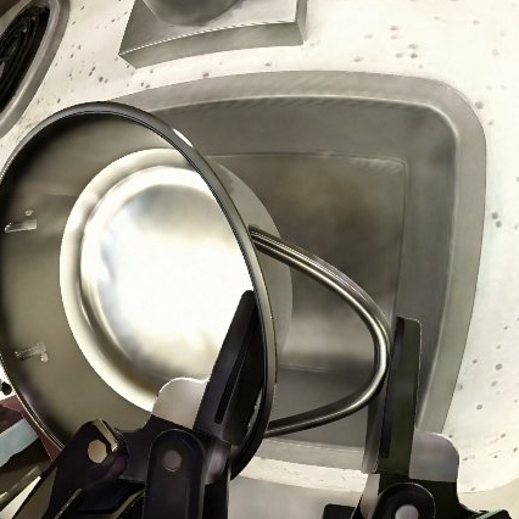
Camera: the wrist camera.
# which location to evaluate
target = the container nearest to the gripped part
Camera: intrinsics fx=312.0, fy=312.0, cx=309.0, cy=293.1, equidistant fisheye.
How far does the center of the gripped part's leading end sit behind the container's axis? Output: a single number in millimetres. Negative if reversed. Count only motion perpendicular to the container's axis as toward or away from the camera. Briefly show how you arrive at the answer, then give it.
Leading end at [167, 287], container at [185, 275]
Gap along the axis ≈ 3.9 mm
Pushed straight in, it lands at [171, 285]
Its miss has a component of 15.9 px away from the viewer
Scale that way ≈ 1.8 px/mm
Offset = 15.9 / 1.8 = 8.8 mm
Answer: 8.8

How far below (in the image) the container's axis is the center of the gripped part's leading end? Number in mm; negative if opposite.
2.4

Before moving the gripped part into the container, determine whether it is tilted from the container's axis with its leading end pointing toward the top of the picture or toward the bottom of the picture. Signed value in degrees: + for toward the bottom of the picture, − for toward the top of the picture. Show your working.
Leading end at [167, 287]
50 mm back along its center line: [89, 320]
If it were straight, that would be at [88, 316]
The difference has a component of 4.3 px toward the bottom of the picture
At about 3.12 px/mm, that's 4.3 / 3.12 = 1.4 mm
Its tail end leans asin(1.4 / 50) = 2° that way, so its leading end points toward the top of the picture
Answer: -2

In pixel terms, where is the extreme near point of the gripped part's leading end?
[273, 254]

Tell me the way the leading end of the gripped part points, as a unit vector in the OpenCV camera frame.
[0.12, -0.23, 0.97]

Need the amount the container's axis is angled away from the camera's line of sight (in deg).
31

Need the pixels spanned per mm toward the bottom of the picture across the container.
2.2
